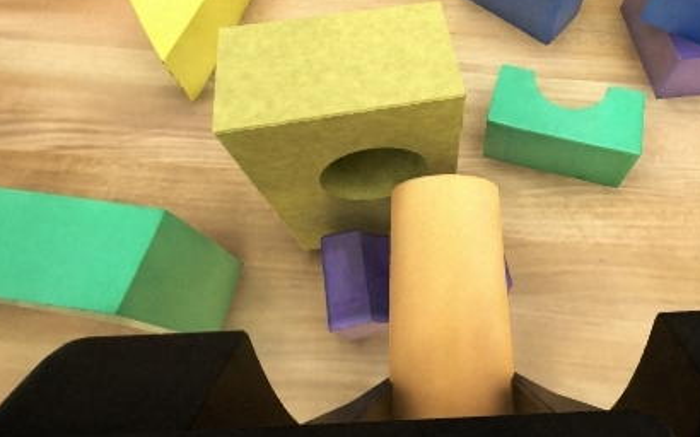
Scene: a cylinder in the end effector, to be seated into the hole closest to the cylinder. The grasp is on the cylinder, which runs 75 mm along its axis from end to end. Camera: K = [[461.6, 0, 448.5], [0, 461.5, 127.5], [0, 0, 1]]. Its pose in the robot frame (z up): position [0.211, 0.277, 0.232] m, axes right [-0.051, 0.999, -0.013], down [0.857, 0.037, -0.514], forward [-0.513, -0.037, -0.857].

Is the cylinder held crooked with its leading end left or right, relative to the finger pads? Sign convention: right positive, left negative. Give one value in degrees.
1

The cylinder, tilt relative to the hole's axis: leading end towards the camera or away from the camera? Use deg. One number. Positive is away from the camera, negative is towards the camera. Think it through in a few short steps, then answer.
If it were straight, the cylinder would be seen about 67° from end-on
It's seen about 74° from end-on
Its tail end leans 74 - 67 = 7° away from the camera, so its leading end points towards the camera
So: -7

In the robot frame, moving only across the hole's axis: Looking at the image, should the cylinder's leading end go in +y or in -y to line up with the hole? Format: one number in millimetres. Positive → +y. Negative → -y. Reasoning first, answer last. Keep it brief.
Move right ≈ -24.4 mm, along [-0.26, 0.97, -0.01]
Move away from the camera ≈ 6.5 mm, along [0.00, -0.01, -1.00]
y: -24.4 × 0.97 + 6.5 × -0.01 = -23.7 mm
So: -23.7

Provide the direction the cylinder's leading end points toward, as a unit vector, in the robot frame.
[-0.99, -0.08, 0.12]

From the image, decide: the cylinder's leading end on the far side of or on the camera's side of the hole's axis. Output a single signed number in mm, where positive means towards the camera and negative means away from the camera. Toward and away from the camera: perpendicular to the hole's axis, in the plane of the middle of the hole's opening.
6.5

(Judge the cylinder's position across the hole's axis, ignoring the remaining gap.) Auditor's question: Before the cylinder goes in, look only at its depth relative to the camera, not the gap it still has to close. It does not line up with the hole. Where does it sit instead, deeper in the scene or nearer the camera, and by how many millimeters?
Nearer the camera, 6.5 mm

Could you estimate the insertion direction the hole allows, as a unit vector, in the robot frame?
[-0.97, -0.26, 0.00]
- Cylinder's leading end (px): x=444, y=190
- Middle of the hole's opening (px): x=374, y=176
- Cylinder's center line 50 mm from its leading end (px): x=448, y=343
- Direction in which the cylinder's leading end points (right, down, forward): [-0.03, -0.91, 0.41]

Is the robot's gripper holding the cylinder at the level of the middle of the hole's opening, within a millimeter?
No
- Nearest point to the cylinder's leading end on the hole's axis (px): x=379, y=210
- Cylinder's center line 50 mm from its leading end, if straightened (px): x=477, y=338
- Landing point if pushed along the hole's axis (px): x=436, y=156
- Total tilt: 13°
